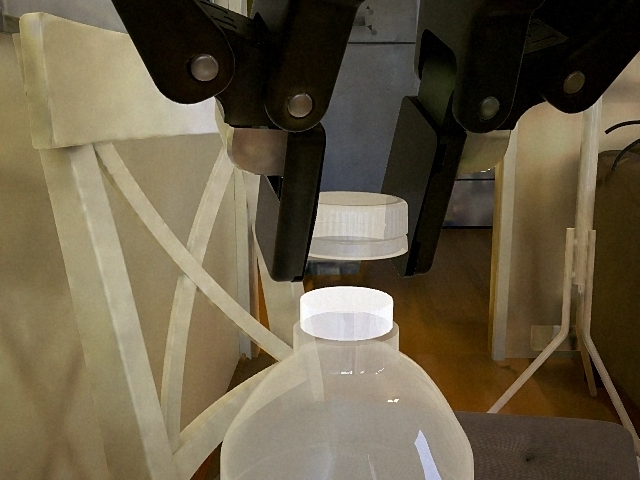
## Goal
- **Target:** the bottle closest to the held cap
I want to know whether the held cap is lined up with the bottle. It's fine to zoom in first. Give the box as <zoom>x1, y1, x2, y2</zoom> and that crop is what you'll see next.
<zoom>280, 150, 460, 330</zoom>
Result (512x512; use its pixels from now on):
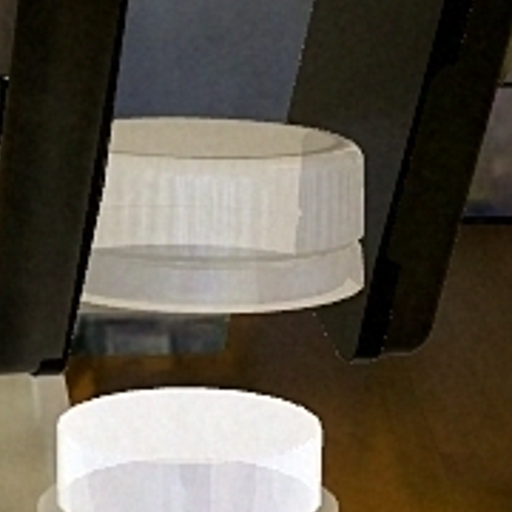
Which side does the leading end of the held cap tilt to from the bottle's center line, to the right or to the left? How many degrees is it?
1° left
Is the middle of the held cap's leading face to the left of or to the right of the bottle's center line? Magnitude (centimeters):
0.0 cm
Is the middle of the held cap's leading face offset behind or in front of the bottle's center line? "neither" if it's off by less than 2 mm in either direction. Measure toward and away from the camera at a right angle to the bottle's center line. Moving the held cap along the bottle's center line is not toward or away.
neither
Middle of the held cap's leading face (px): (193, 276)
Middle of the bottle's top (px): (189, 422)
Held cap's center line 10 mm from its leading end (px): (196, 154)
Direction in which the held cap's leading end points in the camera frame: [-0.02, 0.98, 0.19]
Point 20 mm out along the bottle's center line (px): (191, 184)
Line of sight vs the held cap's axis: 78°
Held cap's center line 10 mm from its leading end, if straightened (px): (194, 154)
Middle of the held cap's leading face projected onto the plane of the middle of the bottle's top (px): (191, 423)
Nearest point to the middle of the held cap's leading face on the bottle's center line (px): (190, 275)
